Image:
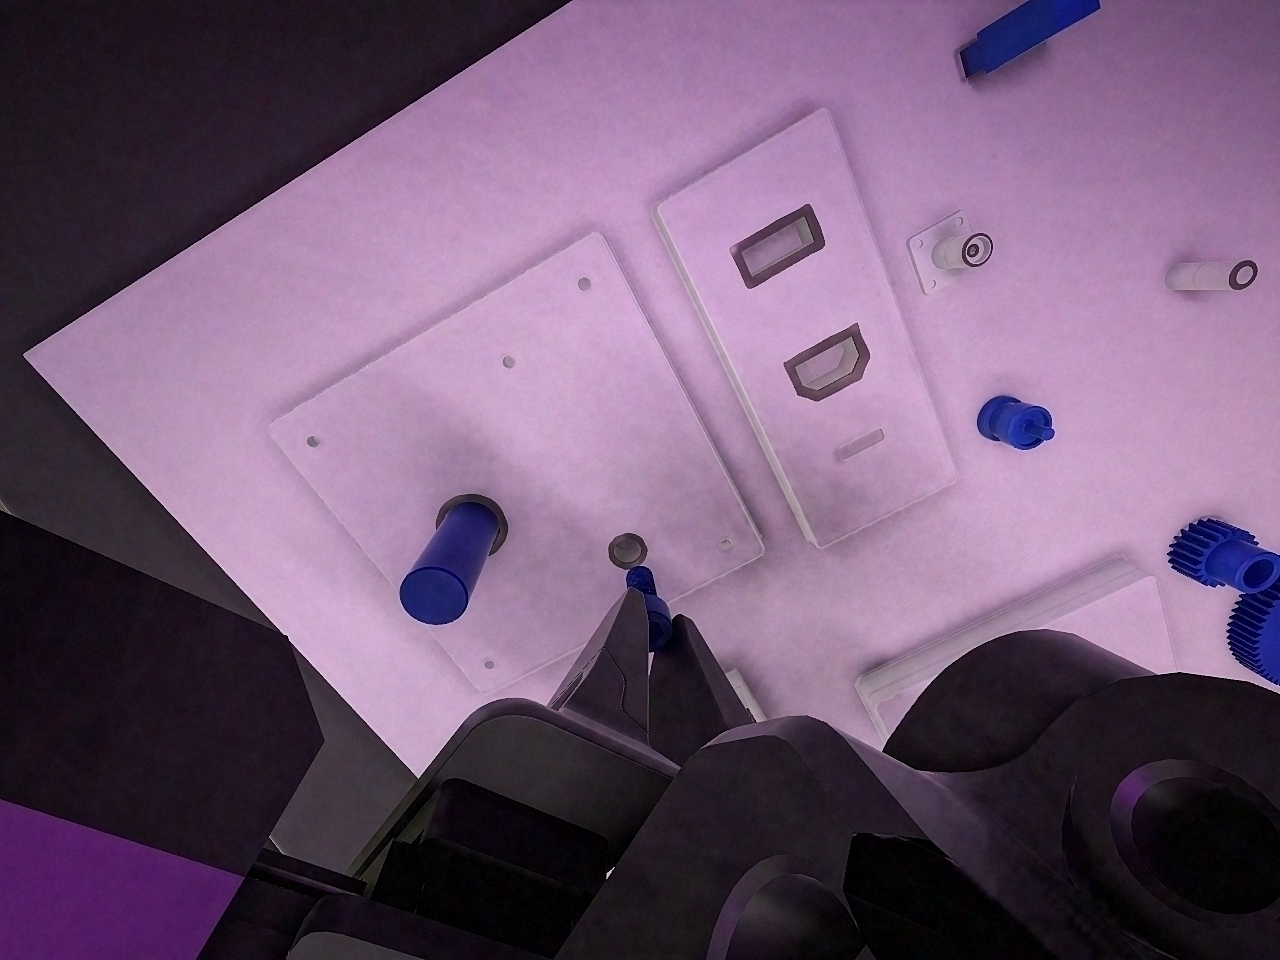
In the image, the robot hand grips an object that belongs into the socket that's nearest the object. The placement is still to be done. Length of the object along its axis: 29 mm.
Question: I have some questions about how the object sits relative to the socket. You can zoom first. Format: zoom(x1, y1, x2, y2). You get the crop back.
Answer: zoom(570, 520, 670, 620)
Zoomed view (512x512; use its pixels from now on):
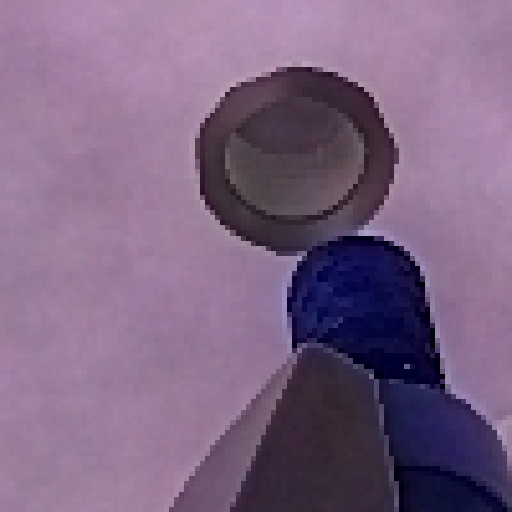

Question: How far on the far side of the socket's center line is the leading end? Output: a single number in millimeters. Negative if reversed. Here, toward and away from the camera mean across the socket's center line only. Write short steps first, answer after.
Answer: Leading end at (355, 290), socket at (295, 161)
Gap along the axis ≈ 11.9 mm
Pushed straight in, it lands at (342, 197)
Its miss has a component of 41.5 px away from the camera
Scale that way ≈ 14.25 px/mm
Offset = 41.5 / 14.25 = 2.9 mm
Final answer: 2.9

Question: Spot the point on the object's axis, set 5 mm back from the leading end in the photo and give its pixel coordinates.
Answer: (361, 333)

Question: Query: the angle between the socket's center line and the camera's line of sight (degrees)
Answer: 27 degrees

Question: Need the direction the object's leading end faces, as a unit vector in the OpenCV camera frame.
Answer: [-0.07, -0.33, 0.94]

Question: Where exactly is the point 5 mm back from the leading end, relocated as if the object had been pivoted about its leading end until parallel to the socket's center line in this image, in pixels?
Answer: (360, 333)

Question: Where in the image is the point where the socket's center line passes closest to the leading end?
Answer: (304, 252)
